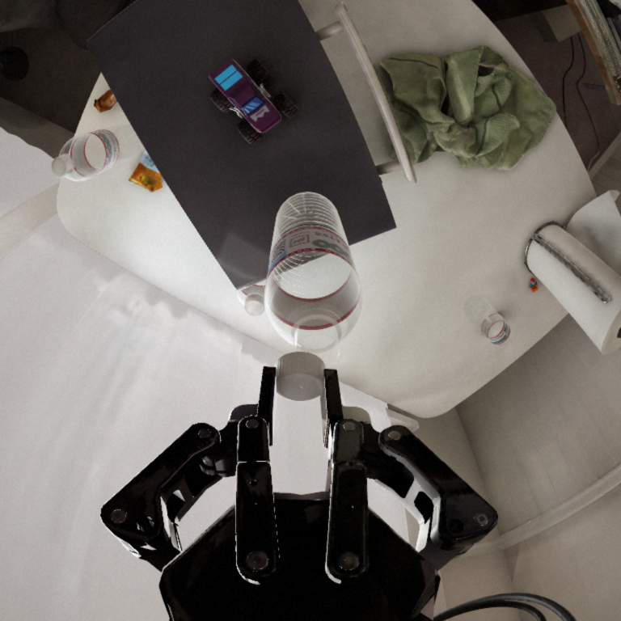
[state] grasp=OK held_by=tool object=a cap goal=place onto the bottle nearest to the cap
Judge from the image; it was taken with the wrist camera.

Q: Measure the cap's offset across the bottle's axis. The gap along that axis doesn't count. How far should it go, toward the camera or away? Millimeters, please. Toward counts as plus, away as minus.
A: +8.4 mm
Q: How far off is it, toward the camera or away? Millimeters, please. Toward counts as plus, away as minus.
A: -8.4 mm
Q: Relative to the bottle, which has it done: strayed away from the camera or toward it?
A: away
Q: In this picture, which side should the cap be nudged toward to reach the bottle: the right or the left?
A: It should be nudged toward the right.
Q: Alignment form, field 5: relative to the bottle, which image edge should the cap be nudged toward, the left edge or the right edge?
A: Right edge
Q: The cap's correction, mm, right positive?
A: 10.0 mm
